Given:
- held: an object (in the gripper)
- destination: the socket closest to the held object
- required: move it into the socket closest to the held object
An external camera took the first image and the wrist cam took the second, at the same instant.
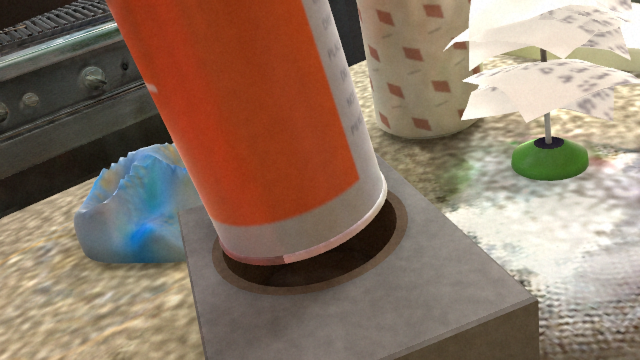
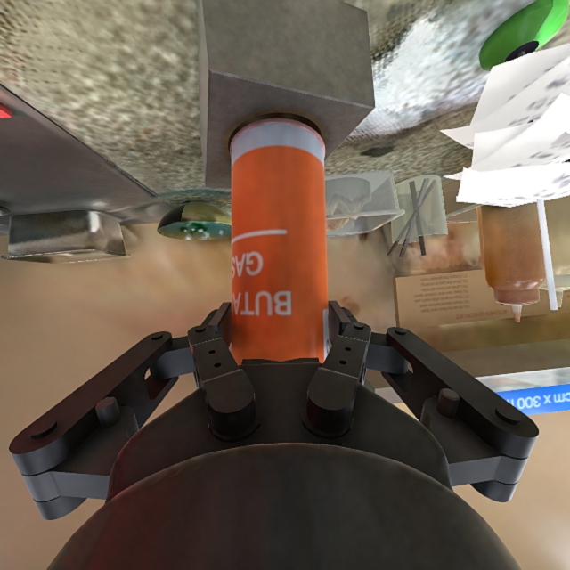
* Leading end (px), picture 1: (302, 210)
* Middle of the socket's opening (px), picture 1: (308, 228)
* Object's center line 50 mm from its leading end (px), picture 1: (255, 88)
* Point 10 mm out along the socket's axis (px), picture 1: (302, 206)
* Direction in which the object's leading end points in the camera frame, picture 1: [0.31, 0.84, 0.44]
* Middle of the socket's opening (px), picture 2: (275, 148)
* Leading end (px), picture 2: (277, 154)
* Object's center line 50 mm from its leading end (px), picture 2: (278, 224)
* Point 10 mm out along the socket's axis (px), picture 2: (276, 162)
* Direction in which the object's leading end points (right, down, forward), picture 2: [-0.02, -1.00, 0.06]
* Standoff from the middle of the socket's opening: 6.5 mm
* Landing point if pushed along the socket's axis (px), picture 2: (277, 145)
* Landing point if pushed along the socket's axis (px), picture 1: (306, 224)
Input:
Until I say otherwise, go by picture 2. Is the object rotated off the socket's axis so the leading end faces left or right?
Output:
Right
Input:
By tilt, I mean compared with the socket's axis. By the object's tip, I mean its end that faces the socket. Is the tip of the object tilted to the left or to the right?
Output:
The tip is tilted to the right.
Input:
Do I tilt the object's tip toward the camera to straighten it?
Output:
Yes.
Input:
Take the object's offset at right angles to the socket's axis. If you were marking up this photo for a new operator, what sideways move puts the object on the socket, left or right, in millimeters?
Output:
Left, 1.2 mm
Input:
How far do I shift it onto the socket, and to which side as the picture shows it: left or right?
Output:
1.2 mm to the left
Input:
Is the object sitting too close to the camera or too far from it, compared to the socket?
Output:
Too close
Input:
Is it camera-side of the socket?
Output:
Yes.
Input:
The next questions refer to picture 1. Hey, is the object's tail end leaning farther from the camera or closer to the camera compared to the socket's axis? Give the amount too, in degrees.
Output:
Farther, 1.8 degrees
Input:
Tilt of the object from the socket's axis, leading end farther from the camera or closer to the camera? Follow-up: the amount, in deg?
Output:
Closer, 1.8 degrees
